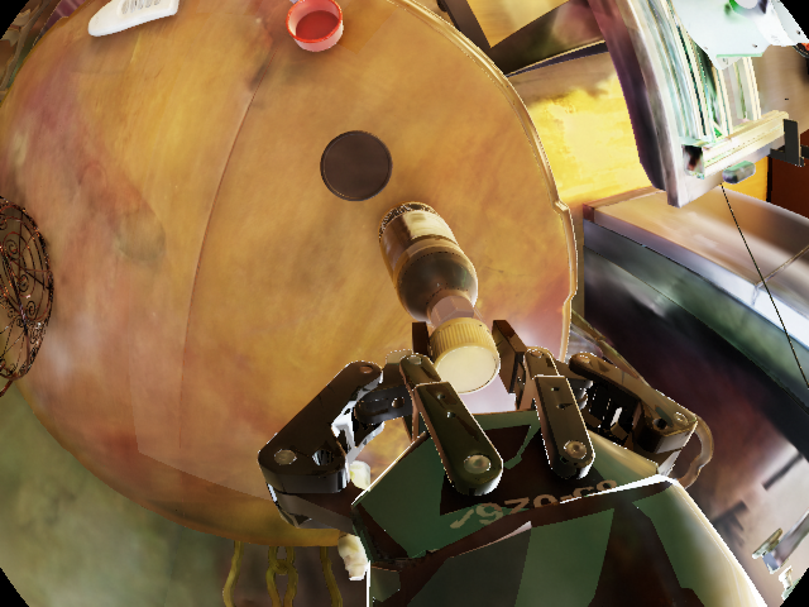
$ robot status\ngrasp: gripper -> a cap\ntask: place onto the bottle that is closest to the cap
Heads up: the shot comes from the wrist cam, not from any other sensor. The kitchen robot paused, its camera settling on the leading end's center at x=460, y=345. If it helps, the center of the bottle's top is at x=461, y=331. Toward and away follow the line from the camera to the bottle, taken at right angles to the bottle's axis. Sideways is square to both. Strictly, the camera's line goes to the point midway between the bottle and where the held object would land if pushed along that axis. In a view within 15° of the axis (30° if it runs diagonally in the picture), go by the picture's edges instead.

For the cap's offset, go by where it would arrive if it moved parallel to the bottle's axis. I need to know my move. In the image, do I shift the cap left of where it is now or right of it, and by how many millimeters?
Right of it, 3.8 mm
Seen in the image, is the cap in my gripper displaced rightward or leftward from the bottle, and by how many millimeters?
Leftward, 3.8 mm
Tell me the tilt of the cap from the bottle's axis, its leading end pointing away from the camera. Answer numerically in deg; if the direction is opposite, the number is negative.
0
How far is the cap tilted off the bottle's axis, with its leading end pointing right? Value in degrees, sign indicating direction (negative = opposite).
7
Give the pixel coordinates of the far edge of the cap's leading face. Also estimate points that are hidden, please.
x=470, y=367
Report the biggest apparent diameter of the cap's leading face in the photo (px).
66 px
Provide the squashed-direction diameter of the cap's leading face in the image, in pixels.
52 px
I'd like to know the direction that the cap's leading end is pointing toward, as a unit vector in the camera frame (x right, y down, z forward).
[-0.02, -0.51, 0.86]
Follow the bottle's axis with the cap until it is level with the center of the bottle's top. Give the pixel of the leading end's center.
x=455, y=335
